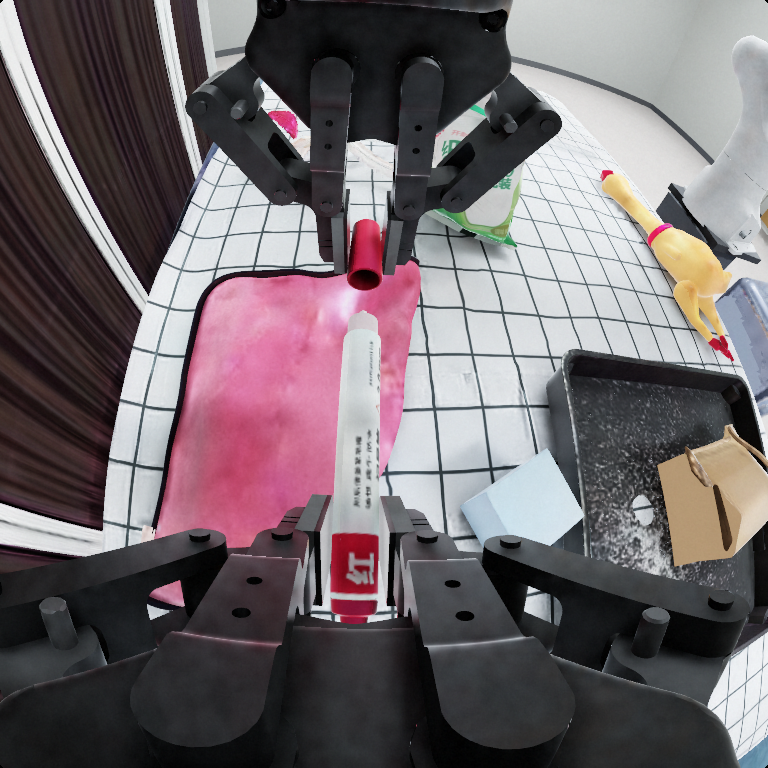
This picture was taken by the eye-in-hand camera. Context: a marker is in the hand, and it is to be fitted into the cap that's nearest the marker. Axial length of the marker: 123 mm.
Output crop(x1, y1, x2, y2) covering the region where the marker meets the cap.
crop(270, 210, 450, 390)
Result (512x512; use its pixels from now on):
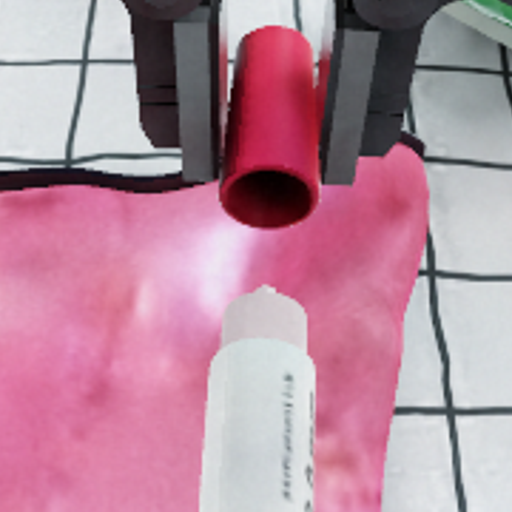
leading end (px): (266, 288)
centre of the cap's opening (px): (269, 199)
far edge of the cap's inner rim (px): (268, 226)
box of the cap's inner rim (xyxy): [225, 170, 312, 226]
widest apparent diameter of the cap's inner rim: 87 px
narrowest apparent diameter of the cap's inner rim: 56 px
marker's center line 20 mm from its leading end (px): (261, 395)
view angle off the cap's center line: 49°
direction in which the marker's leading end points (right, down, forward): [0.00, -0.87, 0.50]
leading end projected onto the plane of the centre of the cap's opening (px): (268, 206)
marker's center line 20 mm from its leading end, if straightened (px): (263, 401)
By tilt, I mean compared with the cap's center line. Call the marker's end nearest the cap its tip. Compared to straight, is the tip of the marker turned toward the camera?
No
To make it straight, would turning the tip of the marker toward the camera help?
Yes
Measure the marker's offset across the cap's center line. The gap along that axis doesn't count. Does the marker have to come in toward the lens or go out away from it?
in
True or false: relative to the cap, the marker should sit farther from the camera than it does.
False
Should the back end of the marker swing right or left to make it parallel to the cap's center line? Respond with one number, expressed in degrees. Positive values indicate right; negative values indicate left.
1
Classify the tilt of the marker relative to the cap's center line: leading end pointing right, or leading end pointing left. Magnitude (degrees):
1° right
